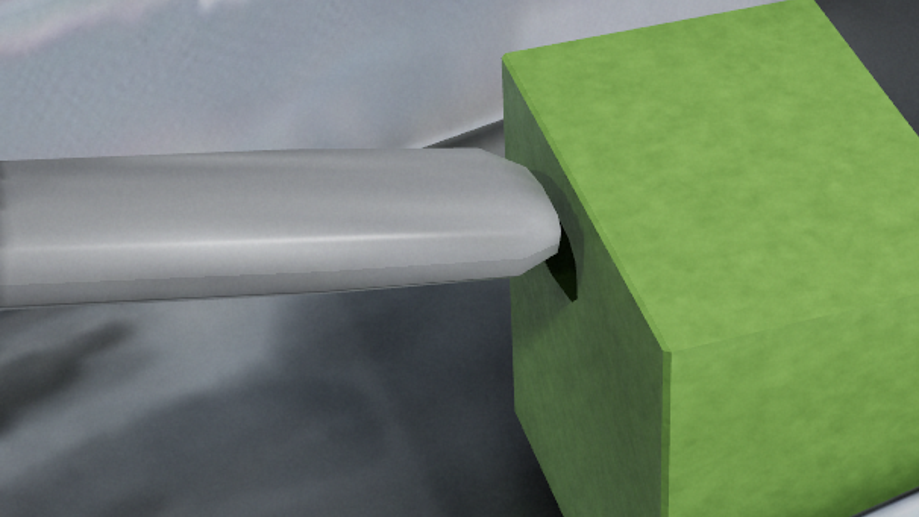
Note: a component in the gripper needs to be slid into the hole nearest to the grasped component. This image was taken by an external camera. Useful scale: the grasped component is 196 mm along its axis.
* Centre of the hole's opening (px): [548, 234]
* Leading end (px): [547, 209]
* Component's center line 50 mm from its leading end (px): [75, 229]
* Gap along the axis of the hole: 3 mm
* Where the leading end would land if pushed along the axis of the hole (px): [573, 204]
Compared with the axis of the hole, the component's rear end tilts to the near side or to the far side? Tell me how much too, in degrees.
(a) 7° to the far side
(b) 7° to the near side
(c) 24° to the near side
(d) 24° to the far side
b
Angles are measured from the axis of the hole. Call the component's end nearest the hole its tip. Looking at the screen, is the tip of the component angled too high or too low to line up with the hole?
Too low
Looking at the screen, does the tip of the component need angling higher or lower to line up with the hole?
Higher
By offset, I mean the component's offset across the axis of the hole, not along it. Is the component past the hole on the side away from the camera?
No
